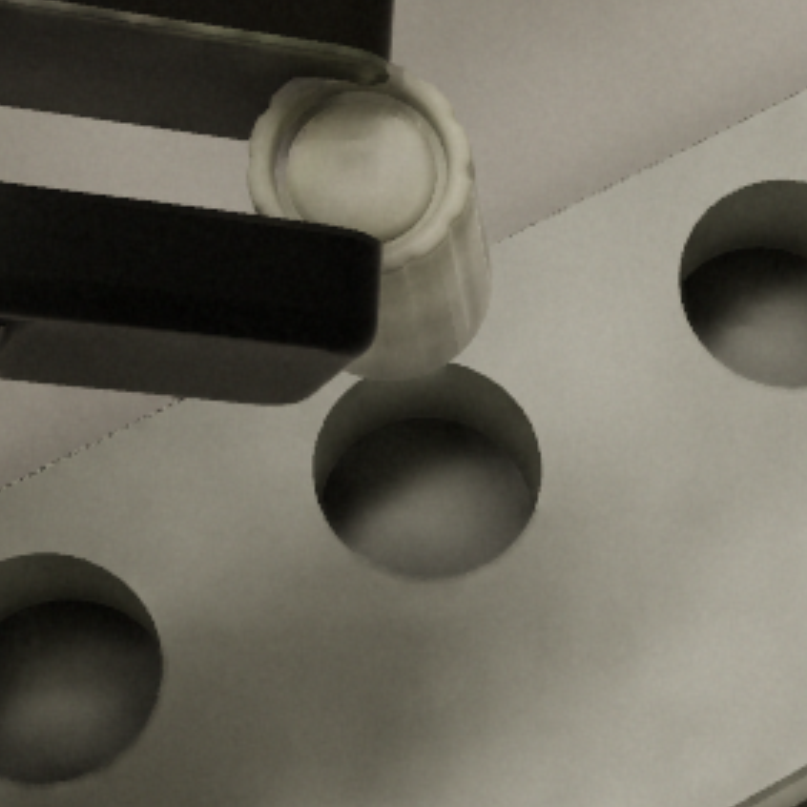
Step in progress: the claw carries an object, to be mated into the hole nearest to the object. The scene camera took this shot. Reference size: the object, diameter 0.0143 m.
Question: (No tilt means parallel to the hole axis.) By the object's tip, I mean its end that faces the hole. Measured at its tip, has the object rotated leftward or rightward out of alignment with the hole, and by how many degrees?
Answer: Rightward, 3°
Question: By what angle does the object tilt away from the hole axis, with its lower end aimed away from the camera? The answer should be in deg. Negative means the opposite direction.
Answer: 5
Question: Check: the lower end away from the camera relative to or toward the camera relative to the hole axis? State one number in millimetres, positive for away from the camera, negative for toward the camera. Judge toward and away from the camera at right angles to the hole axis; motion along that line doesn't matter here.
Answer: 3.6
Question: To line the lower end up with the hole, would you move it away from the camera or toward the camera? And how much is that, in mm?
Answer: Toward, 3.6 mm
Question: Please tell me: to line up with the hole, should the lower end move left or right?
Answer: Right
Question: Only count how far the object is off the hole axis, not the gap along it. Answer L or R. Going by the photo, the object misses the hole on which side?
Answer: L
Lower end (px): (389, 280)
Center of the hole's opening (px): (428, 468)
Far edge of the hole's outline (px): (428, 359)
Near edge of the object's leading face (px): (388, 382)
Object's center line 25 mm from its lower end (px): (362, 178)
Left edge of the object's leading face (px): (284, 279)
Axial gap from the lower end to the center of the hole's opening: 35.8 mm
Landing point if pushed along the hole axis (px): (391, 425)
